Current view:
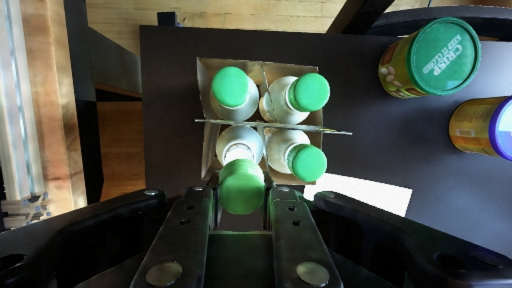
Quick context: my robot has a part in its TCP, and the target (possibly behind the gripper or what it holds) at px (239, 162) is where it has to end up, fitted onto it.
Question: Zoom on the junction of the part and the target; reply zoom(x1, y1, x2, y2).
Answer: zoom(180, 110, 280, 210)
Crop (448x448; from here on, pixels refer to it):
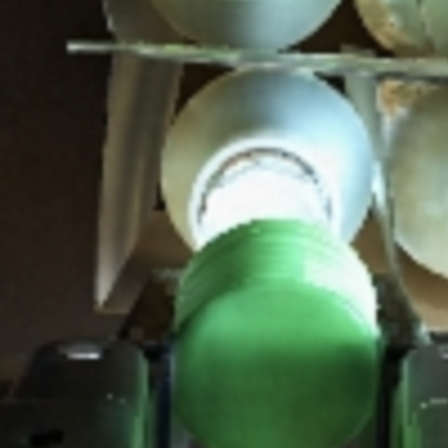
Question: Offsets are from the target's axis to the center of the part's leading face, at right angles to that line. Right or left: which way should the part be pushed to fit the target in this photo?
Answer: It should be pushed to the left.
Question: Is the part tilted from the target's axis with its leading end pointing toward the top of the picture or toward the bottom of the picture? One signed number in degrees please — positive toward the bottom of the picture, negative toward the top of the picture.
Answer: -12
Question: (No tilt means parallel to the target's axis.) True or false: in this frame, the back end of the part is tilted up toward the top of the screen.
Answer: False
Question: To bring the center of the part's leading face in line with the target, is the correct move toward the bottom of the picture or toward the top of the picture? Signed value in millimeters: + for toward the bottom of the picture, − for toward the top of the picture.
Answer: -5.3
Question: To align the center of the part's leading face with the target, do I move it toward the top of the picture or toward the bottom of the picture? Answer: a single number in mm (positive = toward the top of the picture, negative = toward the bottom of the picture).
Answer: 5.3
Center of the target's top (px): [264, 234]
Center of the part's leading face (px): [276, 309]
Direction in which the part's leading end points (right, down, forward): [-0.05, -0.31, 0.95]
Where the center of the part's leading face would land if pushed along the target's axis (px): [276, 267]
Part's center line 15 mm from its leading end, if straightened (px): [275, 344]
